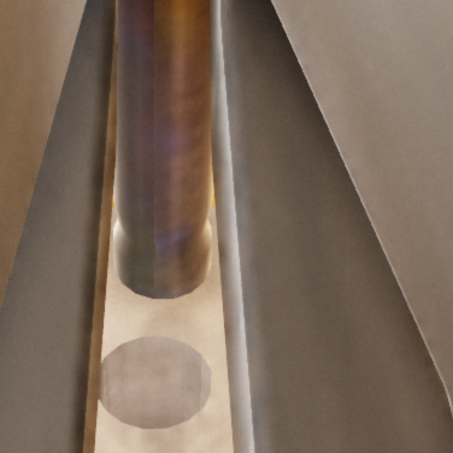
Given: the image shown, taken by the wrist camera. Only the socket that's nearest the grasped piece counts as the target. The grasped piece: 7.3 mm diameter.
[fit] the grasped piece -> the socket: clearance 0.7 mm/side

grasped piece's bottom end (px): [162, 266]
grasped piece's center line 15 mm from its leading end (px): [162, 130]
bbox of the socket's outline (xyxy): [95, 336, 212, 428]
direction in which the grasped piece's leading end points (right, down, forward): [-0.10, 0.62, 0.78]
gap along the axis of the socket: 5.3 mm
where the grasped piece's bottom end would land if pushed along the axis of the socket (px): [162, 311]
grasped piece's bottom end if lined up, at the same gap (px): [153, 337]
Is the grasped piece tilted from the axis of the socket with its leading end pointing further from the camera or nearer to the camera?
further
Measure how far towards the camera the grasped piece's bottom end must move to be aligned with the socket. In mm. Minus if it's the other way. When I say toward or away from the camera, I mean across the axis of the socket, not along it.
6.9
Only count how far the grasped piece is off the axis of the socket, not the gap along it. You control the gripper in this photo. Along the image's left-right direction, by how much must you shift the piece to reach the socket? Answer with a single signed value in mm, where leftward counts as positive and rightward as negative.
+0.7 mm
